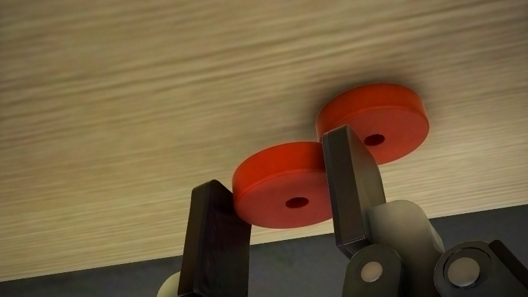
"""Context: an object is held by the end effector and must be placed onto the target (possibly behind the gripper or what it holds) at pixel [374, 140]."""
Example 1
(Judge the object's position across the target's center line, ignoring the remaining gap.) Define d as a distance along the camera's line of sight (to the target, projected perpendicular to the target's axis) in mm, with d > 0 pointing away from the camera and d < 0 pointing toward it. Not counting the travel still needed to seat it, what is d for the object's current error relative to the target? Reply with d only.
-13
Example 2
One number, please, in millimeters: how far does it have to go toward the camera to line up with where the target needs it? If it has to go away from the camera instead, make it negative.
-13 mm
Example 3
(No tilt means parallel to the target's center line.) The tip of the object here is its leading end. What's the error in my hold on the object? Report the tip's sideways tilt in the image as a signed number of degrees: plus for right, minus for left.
-2°
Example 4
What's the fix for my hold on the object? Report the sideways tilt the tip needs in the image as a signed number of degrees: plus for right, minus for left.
2°
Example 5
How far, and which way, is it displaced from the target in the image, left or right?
27 mm left
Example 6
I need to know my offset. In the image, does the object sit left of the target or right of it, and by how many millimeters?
Left of it, 27 mm
